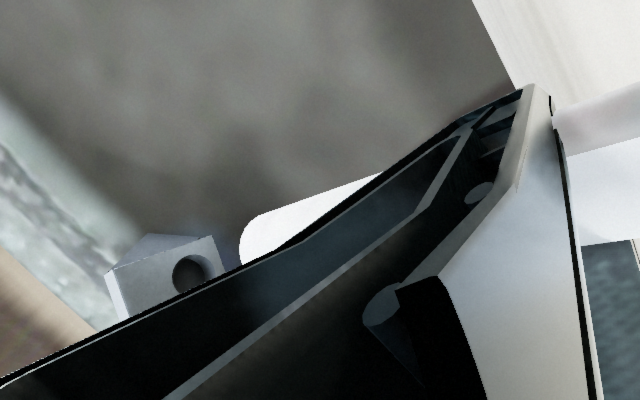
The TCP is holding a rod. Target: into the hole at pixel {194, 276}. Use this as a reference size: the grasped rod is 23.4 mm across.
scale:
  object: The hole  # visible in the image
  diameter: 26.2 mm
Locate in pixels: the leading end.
x=275, y=249
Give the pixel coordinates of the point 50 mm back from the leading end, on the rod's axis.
x=367, y=227
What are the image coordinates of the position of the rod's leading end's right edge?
x=309, y=252
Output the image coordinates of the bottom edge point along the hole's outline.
x=192, y=298
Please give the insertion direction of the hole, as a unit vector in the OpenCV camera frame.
[-0.52, 0.23, 0.82]
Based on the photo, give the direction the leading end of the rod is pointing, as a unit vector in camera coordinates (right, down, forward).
[-0.48, 0.19, 0.86]
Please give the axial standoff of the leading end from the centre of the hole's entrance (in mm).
147.6 mm
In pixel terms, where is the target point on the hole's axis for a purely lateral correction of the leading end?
x=321, y=237
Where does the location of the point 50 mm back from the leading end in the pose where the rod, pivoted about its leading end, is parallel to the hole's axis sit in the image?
x=375, y=218
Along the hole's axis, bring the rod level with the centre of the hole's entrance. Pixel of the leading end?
x=164, y=284
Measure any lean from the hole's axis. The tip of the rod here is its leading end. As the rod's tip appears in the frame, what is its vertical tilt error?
Tip tilted up
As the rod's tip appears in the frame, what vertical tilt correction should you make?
Tip tilted down
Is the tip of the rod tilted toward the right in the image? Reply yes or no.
yes
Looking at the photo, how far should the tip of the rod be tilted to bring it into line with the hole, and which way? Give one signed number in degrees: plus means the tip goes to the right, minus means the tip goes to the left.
-3°
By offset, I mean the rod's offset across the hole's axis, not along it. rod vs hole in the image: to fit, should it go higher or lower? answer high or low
high
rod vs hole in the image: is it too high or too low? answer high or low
low
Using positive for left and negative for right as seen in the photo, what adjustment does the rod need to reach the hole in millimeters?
-16.8 mm
